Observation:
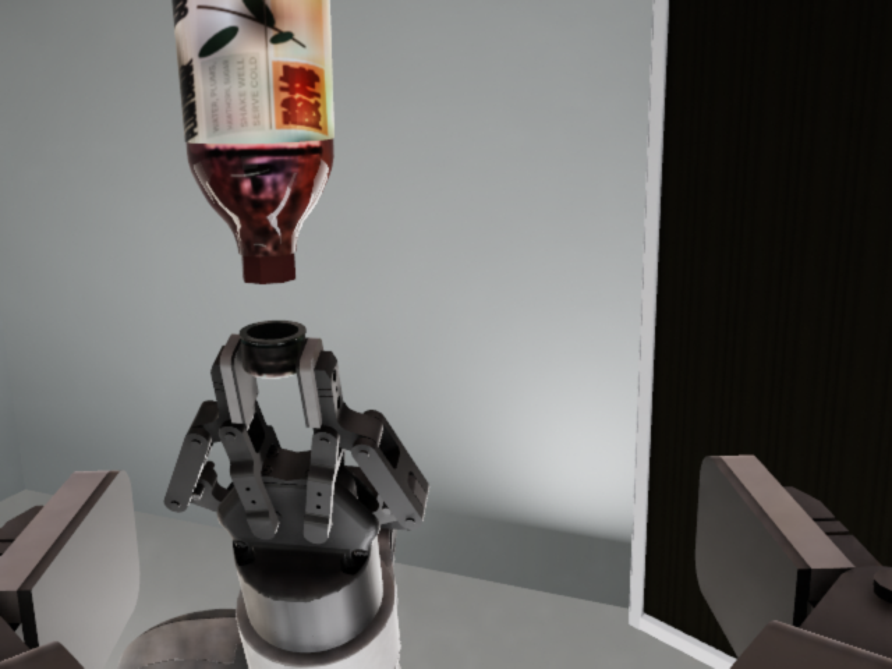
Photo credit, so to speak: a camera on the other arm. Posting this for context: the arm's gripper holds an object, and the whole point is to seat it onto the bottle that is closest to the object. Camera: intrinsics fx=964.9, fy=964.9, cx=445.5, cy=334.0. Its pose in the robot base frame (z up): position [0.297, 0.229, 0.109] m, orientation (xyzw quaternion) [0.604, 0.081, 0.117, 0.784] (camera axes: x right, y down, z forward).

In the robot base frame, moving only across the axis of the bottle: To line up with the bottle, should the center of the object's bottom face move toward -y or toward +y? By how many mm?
Unclear from this view: probably between 4 mm -y and 8 mm +y. A closer look or another angle would help.
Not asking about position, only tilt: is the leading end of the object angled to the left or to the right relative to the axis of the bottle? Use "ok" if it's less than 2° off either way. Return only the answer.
ok
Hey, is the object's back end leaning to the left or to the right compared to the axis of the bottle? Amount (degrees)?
0°
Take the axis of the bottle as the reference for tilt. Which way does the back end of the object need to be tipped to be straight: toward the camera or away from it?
The back end needs to be tipped toward the camera.
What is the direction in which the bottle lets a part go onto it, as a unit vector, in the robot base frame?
[0.00, 0.00, -1.00]
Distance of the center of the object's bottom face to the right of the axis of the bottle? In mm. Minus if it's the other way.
0
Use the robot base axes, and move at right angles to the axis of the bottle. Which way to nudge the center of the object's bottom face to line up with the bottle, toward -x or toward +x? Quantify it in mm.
0 mm
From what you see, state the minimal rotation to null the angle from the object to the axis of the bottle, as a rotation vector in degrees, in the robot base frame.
[-5, -1, 0]
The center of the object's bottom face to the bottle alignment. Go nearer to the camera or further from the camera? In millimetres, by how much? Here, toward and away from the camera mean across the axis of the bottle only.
Unclear from this view: probably between 7 mm nearer and 7 mm further. A closer look or another angle would help.
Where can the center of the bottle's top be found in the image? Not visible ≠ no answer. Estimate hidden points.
(269, 279)
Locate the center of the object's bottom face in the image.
(272, 330)
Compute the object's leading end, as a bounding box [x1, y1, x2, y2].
[239, 320, 306, 342]
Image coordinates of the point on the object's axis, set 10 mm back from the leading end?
(274, 351)
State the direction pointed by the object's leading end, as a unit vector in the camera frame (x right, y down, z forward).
[0.00, -0.94, -0.34]
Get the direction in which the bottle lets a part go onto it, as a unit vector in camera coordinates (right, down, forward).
[-0.01, -0.97, -0.26]
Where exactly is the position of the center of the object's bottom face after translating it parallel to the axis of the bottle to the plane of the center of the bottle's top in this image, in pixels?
(269, 279)
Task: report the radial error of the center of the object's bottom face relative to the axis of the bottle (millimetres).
0
